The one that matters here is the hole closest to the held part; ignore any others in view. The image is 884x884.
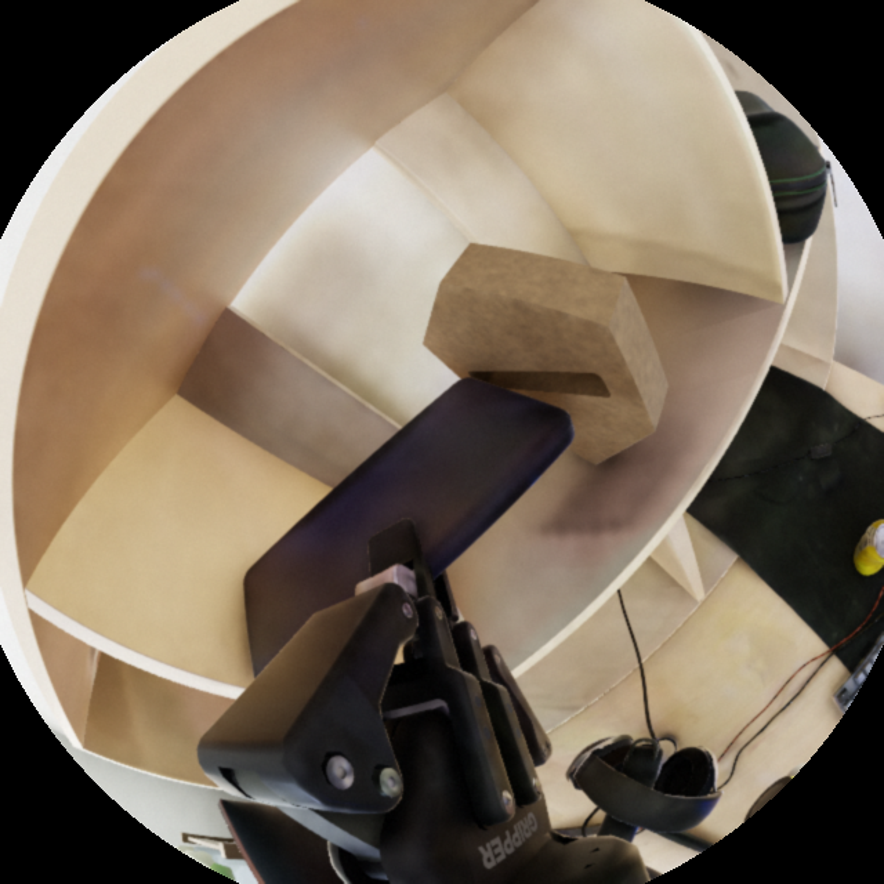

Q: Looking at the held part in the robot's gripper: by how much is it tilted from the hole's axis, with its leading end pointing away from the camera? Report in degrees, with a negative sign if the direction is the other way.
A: 3
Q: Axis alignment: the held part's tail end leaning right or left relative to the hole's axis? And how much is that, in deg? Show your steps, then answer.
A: Leading end at (515, 396)
50 mm back along its center line: (441, 464)
If it were straight, that would be at (467, 485)
The difference has a component of 32.5 px left
At about 2.16 px/mm, that's 32.5 / 2.16 = 15.0 mm
Its tail end leans asin(15.0 / 50) = 17° that way, so its leading end points right
Final answer: 17° left
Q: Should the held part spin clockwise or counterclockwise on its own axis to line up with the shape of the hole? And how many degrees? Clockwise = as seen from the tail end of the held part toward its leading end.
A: 4° counterclockwise
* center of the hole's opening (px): (528, 381)
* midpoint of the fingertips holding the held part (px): (405, 542)
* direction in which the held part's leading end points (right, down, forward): [0.73, -0.66, 0.17]
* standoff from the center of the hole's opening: 11.3 mm
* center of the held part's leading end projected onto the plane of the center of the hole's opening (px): (524, 378)
